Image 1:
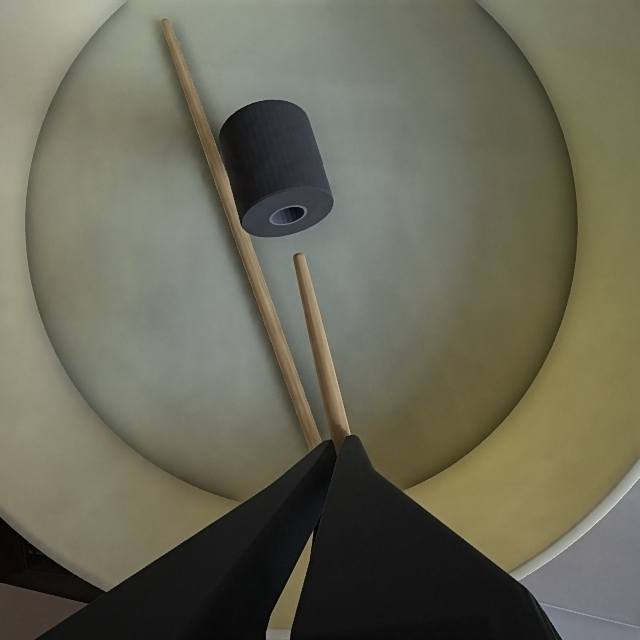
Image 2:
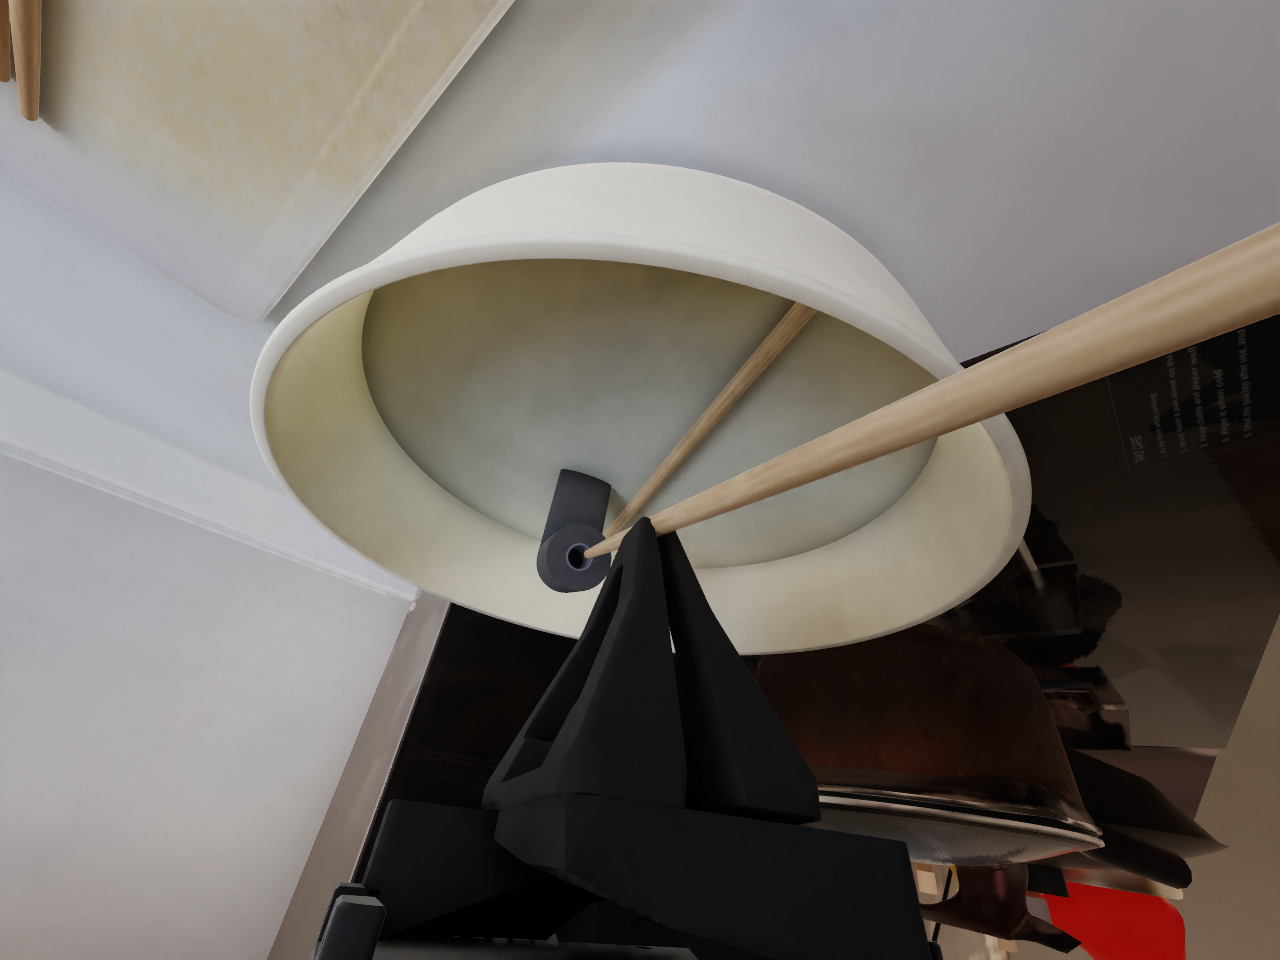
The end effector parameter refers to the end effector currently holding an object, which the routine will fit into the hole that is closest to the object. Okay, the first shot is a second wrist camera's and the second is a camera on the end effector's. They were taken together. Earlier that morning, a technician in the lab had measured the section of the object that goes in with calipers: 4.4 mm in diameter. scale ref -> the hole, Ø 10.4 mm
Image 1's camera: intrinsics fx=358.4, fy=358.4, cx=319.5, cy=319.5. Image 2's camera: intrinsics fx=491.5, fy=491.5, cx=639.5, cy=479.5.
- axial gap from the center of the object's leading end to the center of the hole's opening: 0.0125 m
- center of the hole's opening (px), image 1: (288, 215)
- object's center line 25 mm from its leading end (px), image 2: (607, 546)
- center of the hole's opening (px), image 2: (579, 556)
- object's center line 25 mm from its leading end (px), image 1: (316, 332)
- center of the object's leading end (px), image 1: (297, 253)
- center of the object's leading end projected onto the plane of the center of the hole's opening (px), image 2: (580, 557)
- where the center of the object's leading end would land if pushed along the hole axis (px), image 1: (287, 216)

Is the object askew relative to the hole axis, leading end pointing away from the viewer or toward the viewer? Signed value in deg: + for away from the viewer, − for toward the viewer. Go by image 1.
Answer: -3.2

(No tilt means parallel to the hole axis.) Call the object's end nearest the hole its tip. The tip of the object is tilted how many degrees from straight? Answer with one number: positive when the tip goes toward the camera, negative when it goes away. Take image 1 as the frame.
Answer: +3.2°
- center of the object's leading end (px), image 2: (587, 554)
